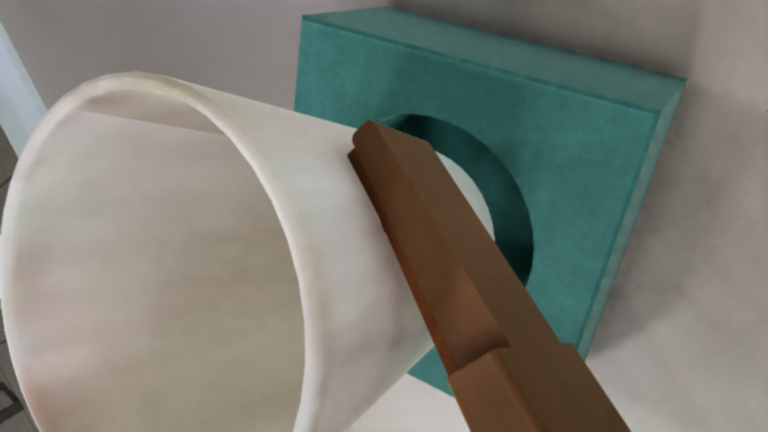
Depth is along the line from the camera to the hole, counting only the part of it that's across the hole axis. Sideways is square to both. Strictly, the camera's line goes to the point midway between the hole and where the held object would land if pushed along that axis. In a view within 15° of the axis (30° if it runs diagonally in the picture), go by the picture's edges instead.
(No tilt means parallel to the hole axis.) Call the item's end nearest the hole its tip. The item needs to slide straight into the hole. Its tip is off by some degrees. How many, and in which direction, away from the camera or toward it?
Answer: 9 degrees, away from the camera.

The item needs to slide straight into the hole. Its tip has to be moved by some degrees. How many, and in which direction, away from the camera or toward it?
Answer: 9 degrees, toward the camera.

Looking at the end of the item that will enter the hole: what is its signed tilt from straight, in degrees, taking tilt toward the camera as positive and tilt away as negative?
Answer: -9°

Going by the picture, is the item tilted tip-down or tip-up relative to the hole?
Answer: tip-down
